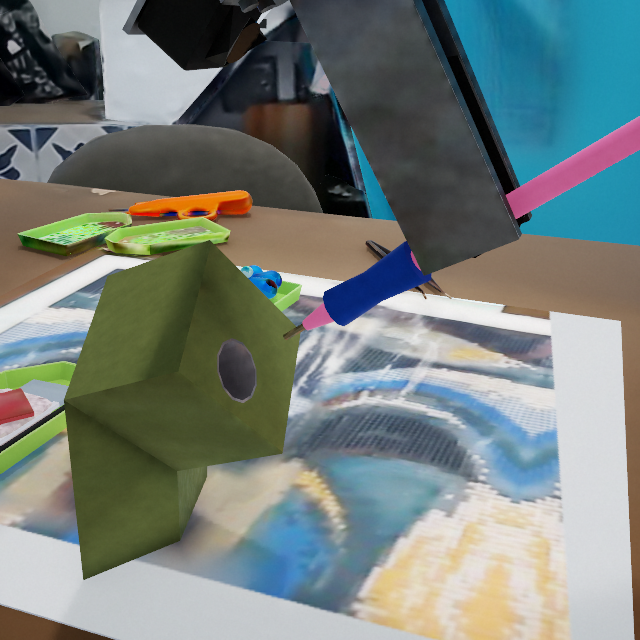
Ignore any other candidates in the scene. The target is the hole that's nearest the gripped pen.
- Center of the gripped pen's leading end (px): (285, 337)
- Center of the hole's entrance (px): (237, 370)
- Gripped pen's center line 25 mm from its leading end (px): (353, 298)
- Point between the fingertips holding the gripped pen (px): (477, 242)
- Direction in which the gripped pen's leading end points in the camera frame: [-0.75, 0.43, 0.50]
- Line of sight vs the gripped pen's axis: 57°
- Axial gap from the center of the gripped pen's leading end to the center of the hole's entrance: 0.0134 m
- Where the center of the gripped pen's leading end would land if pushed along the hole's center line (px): (247, 346)
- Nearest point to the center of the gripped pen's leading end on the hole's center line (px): (276, 361)
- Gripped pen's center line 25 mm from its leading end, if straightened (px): (363, 317)
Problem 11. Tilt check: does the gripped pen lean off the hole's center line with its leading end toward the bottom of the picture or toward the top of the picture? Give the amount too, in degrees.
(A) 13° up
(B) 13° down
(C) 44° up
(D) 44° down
B
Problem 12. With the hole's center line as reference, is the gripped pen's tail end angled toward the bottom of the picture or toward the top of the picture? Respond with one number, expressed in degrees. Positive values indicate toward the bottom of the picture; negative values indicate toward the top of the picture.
-13
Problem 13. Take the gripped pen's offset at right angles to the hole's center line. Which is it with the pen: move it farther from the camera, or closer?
Move it closer to the camera, 7.5 mm.
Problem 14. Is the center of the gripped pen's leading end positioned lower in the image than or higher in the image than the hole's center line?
Higher
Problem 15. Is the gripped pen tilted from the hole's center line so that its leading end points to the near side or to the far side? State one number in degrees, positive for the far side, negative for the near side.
3
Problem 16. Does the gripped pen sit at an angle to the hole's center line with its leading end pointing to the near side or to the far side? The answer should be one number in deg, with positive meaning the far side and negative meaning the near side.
3
